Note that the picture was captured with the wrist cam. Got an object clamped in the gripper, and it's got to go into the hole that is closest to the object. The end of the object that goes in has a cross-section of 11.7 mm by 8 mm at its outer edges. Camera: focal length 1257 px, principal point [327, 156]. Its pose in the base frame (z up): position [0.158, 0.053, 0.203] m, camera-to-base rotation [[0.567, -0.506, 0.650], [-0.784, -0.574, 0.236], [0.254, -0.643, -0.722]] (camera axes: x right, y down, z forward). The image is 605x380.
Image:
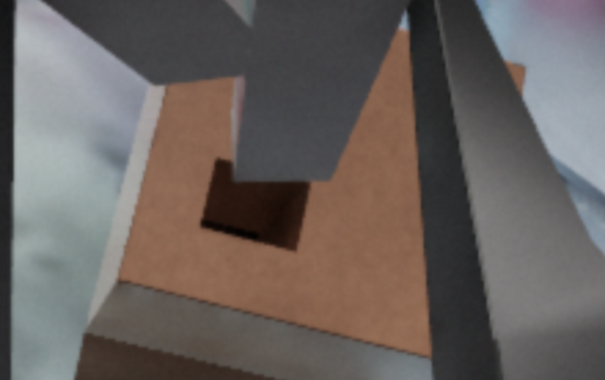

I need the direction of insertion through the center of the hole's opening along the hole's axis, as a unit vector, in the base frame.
[0.32, 0.27, -0.91]

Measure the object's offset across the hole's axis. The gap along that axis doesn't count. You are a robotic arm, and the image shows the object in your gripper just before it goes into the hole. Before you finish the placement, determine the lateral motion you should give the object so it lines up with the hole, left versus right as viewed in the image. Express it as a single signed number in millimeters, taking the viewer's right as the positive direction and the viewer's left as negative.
+4.1 mm

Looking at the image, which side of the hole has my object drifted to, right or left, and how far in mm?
Left, 4.1 mm

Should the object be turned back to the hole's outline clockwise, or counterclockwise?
clockwise

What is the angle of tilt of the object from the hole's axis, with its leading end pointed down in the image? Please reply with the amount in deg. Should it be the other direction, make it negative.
-1

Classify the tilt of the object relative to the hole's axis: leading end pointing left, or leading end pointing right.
Right

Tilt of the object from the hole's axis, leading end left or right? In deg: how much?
9° right

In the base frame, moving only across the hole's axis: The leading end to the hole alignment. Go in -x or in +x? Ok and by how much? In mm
3.6 mm +x

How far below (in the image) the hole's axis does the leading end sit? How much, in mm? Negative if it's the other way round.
+1.2

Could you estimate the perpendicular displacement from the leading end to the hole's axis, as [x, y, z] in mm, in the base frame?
[3.6, -2.3, 0.6]
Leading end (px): [281, 147]
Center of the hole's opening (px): [256, 204]
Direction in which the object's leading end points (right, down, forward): [-0.12, 0.25, 0.96]
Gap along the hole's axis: 32.0 mm
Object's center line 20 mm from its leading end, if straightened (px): [327, 91]
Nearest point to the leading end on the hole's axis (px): [315, 139]
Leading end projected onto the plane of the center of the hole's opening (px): [226, 211]
